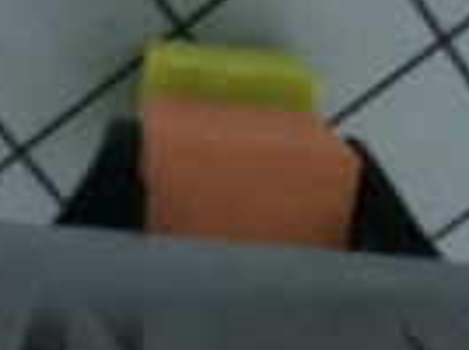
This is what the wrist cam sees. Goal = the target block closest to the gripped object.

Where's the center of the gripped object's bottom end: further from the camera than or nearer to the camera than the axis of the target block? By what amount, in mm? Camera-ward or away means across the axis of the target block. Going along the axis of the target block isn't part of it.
further, 4.9 mm
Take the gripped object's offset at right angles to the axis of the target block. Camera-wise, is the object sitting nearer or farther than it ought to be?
farther
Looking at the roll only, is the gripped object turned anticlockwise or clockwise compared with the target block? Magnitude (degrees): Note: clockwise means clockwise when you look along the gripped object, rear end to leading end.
clockwise, 1°
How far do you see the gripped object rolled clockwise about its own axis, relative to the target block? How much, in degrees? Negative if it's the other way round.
1
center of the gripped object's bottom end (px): (221, 187)
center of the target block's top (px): (223, 157)
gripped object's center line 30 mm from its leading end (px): (239, 239)
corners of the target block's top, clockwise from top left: (143, 61), (320, 78), (298, 246), (128, 233)
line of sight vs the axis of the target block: 15°
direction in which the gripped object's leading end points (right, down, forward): [-0.11, -0.27, 0.96]
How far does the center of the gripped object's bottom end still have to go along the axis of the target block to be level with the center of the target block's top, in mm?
Can't tell exactly from this far: probably 0 to 6 mm. A closer look would help.
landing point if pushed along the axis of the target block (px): (220, 183)
